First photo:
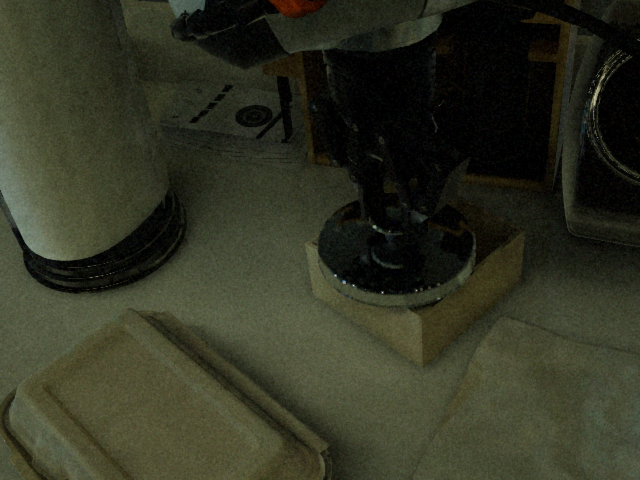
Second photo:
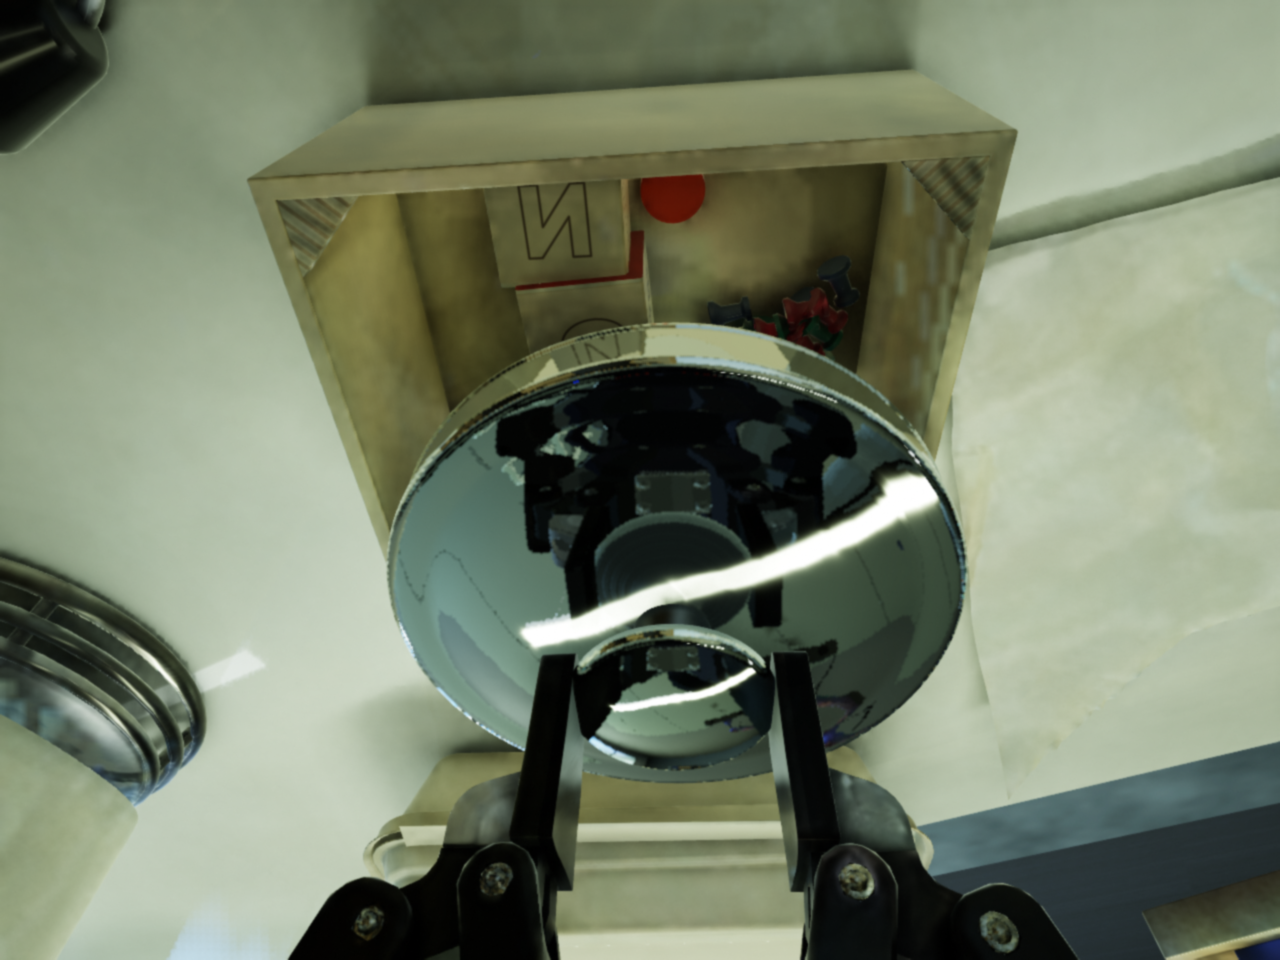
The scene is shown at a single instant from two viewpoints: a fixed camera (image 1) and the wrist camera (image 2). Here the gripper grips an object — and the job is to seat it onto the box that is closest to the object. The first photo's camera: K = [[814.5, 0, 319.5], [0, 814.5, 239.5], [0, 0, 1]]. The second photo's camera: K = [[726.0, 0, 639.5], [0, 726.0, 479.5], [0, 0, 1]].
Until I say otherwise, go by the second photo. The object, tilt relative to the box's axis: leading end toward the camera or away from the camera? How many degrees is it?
3 degrees away
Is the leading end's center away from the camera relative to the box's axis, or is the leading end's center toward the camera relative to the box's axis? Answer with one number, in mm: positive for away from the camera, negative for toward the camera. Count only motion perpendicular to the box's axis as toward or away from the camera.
28.5
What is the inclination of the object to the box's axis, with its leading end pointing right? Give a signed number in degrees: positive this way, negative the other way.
1
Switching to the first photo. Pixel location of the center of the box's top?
(414, 236)
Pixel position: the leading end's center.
(396, 253)
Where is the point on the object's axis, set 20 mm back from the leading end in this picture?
(395, 234)
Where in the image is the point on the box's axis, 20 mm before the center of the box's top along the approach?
(413, 218)
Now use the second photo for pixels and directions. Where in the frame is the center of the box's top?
(641, 467)
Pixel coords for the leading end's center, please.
(672, 572)
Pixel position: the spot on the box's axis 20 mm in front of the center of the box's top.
(639, 527)
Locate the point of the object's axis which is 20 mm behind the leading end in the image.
(672, 634)
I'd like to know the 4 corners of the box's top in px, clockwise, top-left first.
(234, 176), (1021, 127), (897, 651), (421, 663)
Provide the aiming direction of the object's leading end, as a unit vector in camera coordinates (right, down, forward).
[0.04, -0.56, 0.82]
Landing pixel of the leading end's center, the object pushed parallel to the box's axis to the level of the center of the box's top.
(671, 561)
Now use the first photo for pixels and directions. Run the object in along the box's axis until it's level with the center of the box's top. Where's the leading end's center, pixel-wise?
(396, 257)
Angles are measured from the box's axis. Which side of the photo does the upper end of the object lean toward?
The right.
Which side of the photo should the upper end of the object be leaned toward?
The left.
